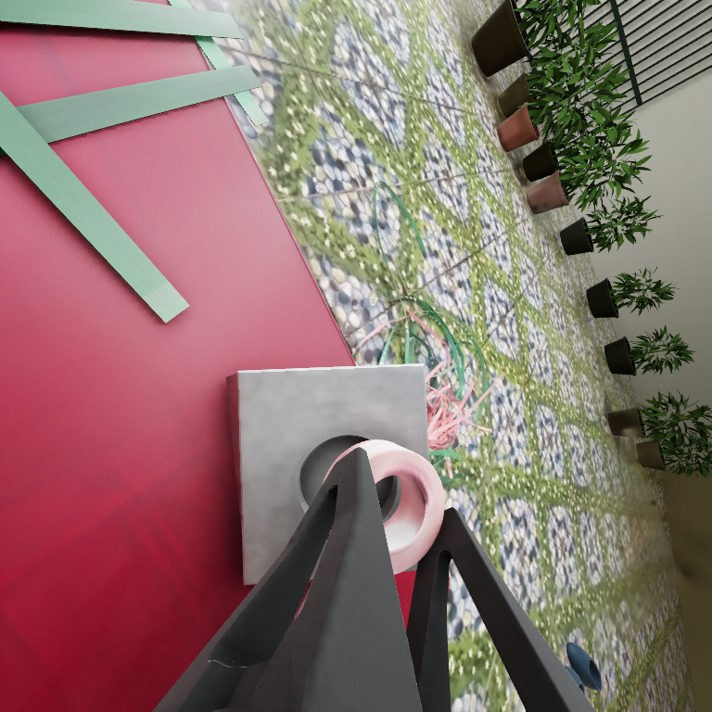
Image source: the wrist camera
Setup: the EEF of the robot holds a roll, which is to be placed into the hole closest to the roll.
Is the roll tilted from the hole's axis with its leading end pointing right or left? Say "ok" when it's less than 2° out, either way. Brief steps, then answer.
Leading end at (372, 494)
10 mm back along its center line: (383, 504)
If it were straight, that would be at (375, 504)
The difference has a component of 7.6 px right
At about 2.66 px/mm, that's 7.6 / 2.66 = 2.9 mm
Its rear end leans asin(2.9 / 10) = 17° that way, so its leading end points left
=> left

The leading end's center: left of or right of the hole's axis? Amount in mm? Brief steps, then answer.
Leading end at (372, 494), hole at (348, 485)
Gap along the axis ≈ 20.8 mm
Pushed straight in, it lands at (367, 478)
Its miss has a component of 20.2 px right
Scale that way ≈ 2.17 px/mm
Offset = 20.2 / 2.17 = 9.3 mm
=> right, 9.3 mm

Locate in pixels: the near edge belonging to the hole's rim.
(336, 436)

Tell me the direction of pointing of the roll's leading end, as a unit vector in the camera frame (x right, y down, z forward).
[-0.36, 0.03, 0.93]

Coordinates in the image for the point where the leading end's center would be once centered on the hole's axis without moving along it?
(350, 502)
